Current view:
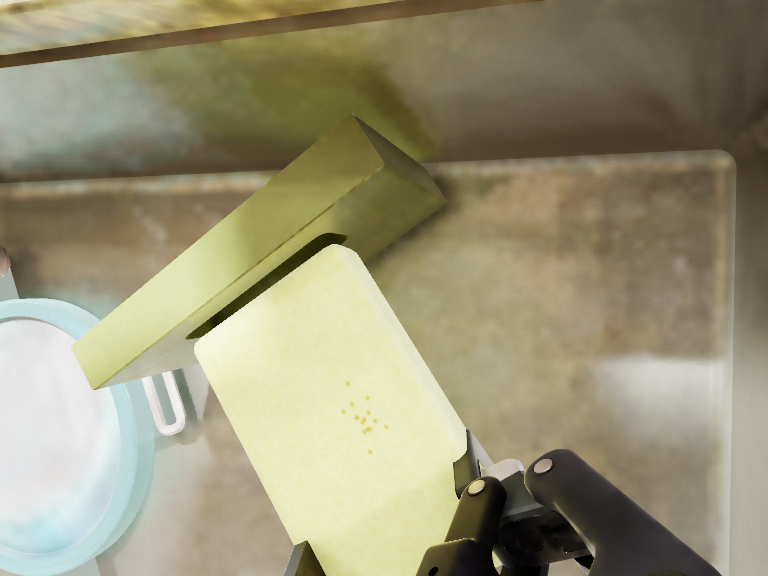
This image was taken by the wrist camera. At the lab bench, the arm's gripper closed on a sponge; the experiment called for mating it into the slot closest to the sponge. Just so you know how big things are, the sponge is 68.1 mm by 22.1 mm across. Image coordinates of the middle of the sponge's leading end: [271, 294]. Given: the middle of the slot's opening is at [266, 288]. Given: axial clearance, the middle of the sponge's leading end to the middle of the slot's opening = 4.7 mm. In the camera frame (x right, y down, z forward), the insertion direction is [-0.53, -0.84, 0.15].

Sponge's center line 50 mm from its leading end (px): [339, 414]
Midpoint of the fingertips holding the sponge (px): [399, 493]
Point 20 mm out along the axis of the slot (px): [293, 333]
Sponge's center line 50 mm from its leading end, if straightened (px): [341, 413]
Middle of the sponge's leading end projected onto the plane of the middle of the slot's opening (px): [265, 283]

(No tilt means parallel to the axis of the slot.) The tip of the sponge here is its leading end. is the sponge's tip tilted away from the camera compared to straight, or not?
yes

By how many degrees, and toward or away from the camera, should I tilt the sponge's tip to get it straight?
3.0 degrees, toward the camera.

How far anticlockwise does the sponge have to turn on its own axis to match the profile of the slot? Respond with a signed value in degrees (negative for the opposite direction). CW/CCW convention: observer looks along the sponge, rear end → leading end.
4.5

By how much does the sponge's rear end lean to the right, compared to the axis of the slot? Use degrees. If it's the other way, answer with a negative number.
-0.8

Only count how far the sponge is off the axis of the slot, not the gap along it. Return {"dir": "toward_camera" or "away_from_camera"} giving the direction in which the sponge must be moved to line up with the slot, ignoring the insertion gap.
{"dir": "away_from_camera"}

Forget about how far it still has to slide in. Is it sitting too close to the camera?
Yes
